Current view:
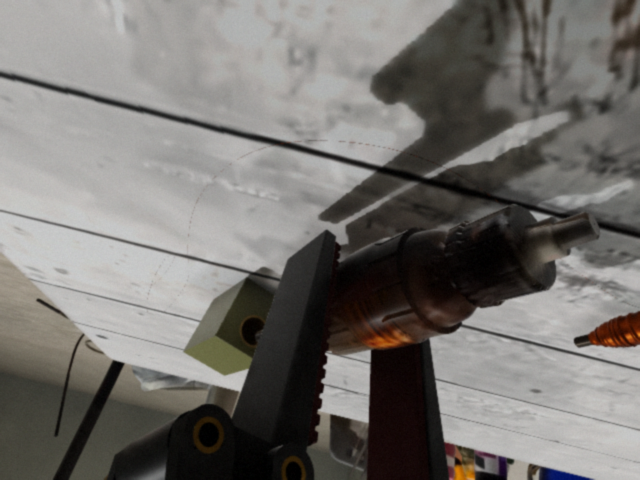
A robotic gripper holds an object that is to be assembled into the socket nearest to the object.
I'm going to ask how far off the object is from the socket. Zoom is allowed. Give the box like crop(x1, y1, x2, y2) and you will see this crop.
crop(200, 300, 300, 400)
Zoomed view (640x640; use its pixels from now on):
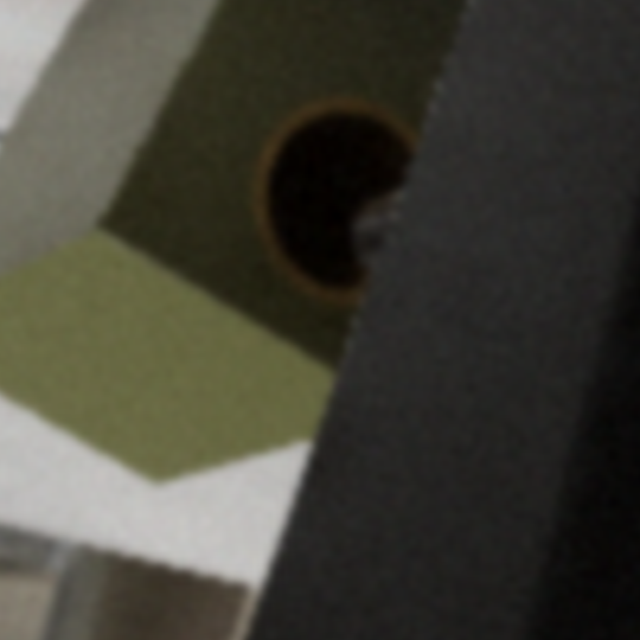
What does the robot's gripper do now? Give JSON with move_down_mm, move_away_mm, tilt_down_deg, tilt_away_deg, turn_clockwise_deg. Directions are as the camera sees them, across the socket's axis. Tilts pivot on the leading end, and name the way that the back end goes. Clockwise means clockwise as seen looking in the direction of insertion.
{"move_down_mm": -3.6, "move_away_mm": 1.2, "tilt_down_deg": -2, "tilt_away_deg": -3, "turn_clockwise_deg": 0}
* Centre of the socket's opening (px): (349, 200)
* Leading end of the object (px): (380, 238)
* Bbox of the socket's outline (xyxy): [267, 111, 428, 291]
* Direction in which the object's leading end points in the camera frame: [-0.62, 0.34, 0.71]
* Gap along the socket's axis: 5 mm
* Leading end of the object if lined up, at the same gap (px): (376, 188)
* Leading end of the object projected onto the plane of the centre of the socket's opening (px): (353, 249)
